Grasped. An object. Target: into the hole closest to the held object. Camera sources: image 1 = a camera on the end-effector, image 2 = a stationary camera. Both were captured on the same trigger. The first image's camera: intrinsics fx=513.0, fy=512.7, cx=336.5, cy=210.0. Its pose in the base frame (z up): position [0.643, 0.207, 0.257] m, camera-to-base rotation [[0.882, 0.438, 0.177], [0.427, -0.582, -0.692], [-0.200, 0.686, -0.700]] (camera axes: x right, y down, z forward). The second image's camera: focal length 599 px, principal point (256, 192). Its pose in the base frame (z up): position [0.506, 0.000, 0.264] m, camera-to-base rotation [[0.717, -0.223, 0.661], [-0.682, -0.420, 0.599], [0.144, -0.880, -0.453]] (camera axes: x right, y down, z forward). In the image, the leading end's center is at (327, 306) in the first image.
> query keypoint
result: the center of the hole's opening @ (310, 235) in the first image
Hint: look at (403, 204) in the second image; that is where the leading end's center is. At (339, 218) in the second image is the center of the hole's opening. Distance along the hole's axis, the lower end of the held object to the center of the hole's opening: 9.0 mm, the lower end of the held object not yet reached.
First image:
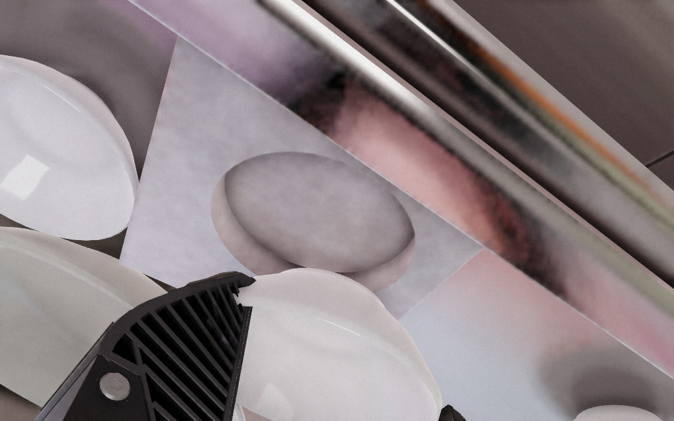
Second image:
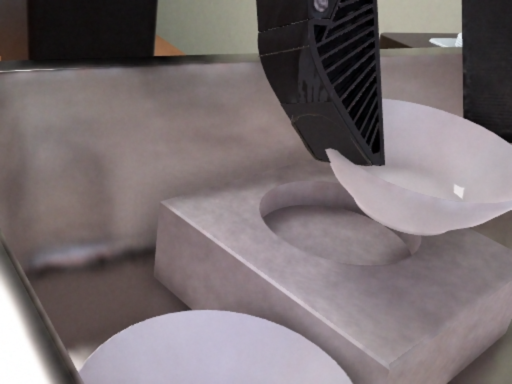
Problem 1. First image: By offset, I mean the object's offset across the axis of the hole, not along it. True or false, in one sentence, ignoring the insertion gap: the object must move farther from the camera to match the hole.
False, it must not move farther from the camera.
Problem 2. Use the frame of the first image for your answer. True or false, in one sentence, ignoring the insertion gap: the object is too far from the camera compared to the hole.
True, it is too far from the camera.
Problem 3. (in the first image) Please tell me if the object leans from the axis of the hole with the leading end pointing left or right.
right
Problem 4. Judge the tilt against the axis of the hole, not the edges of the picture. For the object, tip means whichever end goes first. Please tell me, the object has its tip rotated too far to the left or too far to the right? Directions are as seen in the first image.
Too far to the right.
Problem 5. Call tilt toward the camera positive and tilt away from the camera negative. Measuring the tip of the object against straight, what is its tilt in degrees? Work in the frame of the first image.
+4°
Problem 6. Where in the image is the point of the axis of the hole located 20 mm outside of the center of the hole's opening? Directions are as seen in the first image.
(291, 293)
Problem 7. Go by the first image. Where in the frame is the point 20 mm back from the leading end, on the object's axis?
(306, 370)
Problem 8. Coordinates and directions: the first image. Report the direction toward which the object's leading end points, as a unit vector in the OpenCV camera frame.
[0.26, -0.71, 0.65]
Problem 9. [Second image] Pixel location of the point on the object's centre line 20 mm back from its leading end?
(421, 154)
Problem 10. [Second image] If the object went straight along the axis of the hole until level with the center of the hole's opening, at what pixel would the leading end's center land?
(397, 226)
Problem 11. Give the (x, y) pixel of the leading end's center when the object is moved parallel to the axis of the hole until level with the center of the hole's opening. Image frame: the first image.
(333, 282)
